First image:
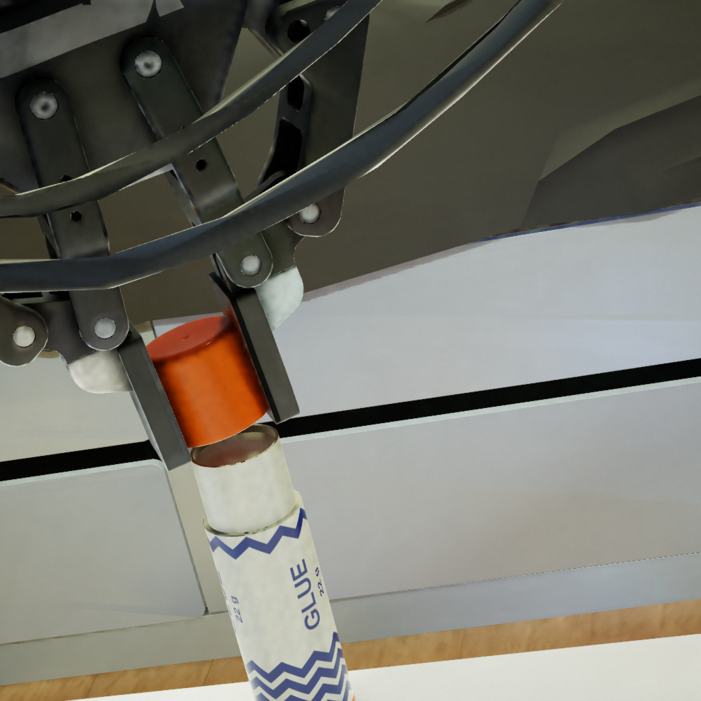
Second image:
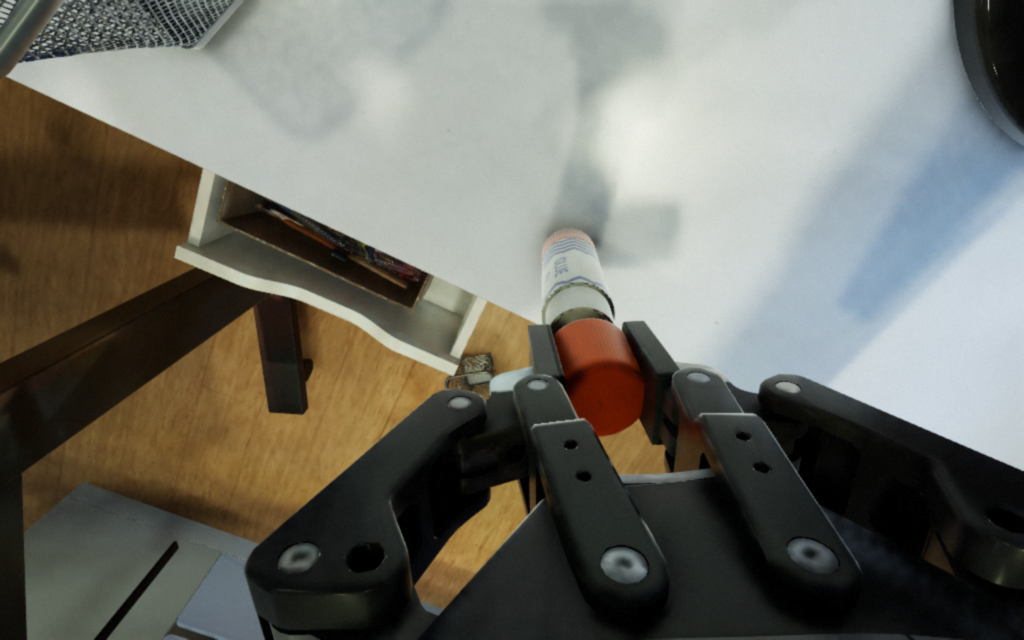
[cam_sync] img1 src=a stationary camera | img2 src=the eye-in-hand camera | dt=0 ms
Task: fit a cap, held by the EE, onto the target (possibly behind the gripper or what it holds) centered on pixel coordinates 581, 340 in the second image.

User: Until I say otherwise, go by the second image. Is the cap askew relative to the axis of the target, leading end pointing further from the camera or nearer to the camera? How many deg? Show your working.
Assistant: Leading end at [587, 355]
20 mm back along its center line: [599, 392]
If it were straight, that would be at [592, 387]
The difference has a component of 6.4 px further from the camera
At about 3.01 px/mm, that's 6.4 / 3.01 = 2.1 mm
Its back end leans asin(2.1 / 20) = 6° that way, so its leading end points nearer to the camera
Answer: Nearer, 6°

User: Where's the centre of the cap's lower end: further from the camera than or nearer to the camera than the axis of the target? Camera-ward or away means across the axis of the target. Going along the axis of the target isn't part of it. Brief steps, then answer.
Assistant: The second image: leading end at [587, 355], target at [581, 340]
The first image: leading end at [221, 422], target at [234, 445]
Let g be the gap along the axis, d the offset away from the second image's camera, and s the offset to the right in the second image
s ≈ 0.9 mm
In the second image it looks 5.0 mm out along the axis: 0.44 g + 0.9 d - 0.01 s = 5.0
In the first image it looks 6.6 mm out along the axis: 0.91 g + 0.39 d - 0.13 s = 6.6
Solving: g = 6.3 mm, d = 2.5 mm
Answer: Further

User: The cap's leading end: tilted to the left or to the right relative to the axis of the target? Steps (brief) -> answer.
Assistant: Leading end at [587, 355]
20 mm back along its center line: [599, 392]
If it were straight, that would be at [592, 387]
The difference has a component of 6.1 px to the right
At about 3.53 px/mm, that's 6.1 / 3.53 = 1.7 mm
Its back end leans asin(1.7 / 20) = 5° that way, so its leading end points to the left
Answer: Left
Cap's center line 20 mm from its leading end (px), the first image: [192, 353]
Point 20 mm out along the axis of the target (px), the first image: [214, 375]
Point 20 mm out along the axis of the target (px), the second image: [586, 369]
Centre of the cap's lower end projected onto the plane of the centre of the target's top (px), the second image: [585, 346]
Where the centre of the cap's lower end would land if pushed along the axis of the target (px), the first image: [227, 443]
